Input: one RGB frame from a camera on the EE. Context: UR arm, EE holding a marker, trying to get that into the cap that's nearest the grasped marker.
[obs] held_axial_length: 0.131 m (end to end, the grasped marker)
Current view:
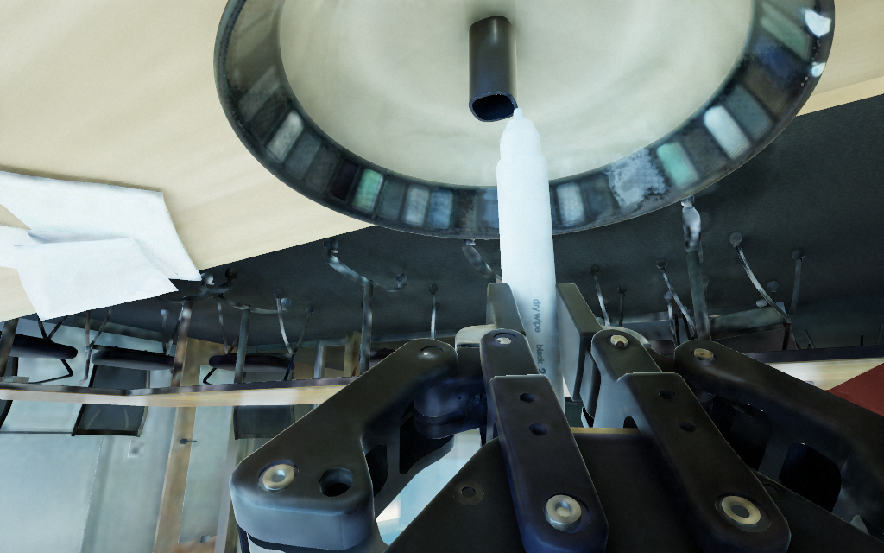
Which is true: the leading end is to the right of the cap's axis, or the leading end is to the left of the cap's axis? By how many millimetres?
Right, 9.2 mm
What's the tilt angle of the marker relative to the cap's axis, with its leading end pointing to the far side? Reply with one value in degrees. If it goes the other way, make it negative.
1
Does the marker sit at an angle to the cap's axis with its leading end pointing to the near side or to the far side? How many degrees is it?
Far side, 1 deg
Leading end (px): [517, 109]
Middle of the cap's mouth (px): [493, 107]
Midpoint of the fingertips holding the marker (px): [528, 310]
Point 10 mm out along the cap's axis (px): [494, 130]
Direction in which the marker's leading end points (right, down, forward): [0.00, -0.95, 0.32]
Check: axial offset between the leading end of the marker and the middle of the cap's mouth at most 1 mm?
Yes
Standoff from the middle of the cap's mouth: 0.4 mm
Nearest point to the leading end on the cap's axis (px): [493, 108]
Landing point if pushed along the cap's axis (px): [517, 108]
